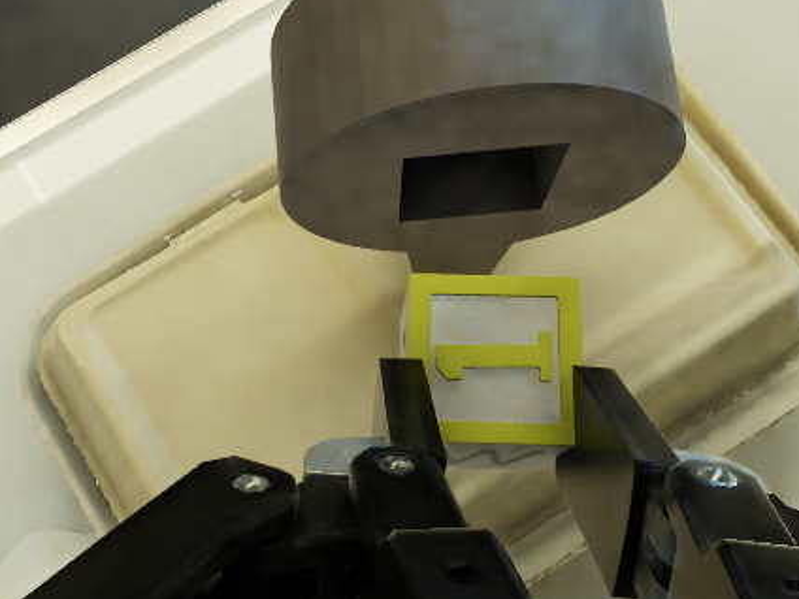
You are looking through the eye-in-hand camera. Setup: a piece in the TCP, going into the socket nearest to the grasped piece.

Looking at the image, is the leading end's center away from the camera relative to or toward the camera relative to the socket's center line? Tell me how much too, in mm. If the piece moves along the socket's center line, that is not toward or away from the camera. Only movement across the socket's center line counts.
Toward, 13.3 mm

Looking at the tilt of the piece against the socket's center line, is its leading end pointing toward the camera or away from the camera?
Away

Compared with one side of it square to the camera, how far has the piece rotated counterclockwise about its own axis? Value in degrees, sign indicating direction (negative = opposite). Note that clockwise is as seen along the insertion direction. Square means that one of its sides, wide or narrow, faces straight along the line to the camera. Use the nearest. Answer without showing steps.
-8

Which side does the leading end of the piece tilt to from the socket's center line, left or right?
Right

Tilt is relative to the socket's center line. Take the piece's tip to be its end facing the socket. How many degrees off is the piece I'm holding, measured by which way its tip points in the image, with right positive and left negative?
6°

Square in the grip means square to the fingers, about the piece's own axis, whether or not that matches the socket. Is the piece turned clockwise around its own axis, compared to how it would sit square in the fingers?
No
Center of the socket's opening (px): (477, 185)
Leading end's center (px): (481, 302)
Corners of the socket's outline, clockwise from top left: (402, 158), (570, 142), (541, 209), (398, 222)
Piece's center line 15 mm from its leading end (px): (482, 380)

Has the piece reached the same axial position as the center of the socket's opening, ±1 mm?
No
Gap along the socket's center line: 28.5 mm
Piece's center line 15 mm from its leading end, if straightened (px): (491, 380)
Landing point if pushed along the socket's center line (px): (465, 160)
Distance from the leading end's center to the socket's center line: 13.4 mm
